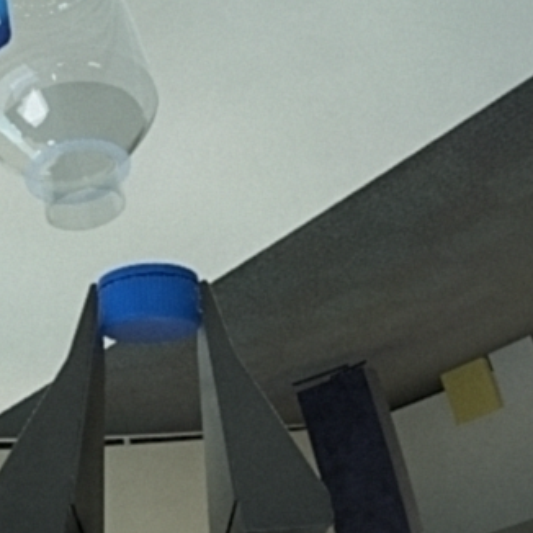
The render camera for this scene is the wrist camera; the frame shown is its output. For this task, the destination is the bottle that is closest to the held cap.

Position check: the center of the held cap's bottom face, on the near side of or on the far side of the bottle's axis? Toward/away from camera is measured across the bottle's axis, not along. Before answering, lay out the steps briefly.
Leading end at (147, 282), bottle at (85, 209)
Gap along the axis ≈ 19.9 mm
Pushed straight on, it lands at (133, 225)
Its miss has a component of 26.4 px to the far side
Scale that way ≈ 1.71 px/mm
Offset = 26.4 / 1.71 = 15.4 mm
=> far side
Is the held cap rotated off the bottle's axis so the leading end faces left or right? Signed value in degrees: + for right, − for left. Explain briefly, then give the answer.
Leading end at (147, 282)
10 mm back along its center line: (150, 314)
If it were straight, that would be at (155, 312)
The difference has a component of 5.7 px left
At about 3.45 px/mm, that's 5.7 / 3.45 = 1.7 mm
Its tail end leans asin(1.7 / 10) = 10° that way, so its leading end points right
=> +10
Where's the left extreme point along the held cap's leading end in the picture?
(97, 285)
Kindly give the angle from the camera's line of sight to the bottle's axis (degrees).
58°
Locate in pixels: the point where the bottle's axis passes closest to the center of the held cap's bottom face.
(98, 270)
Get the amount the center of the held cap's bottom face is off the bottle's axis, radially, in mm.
20.1 mm
